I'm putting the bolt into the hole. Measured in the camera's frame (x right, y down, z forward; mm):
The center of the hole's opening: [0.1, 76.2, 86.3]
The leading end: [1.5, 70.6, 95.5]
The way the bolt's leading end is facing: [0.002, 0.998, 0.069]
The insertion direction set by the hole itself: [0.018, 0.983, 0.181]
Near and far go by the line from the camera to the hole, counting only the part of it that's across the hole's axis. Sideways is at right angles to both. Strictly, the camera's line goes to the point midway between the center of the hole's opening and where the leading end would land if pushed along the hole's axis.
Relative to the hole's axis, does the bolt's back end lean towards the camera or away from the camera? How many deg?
Away, 6.5 deg
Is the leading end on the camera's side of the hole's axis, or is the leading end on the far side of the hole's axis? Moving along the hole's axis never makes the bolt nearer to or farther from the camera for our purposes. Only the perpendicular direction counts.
Far side
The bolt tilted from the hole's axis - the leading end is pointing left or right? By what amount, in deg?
Left, 1.0 deg
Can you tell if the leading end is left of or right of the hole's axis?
Right
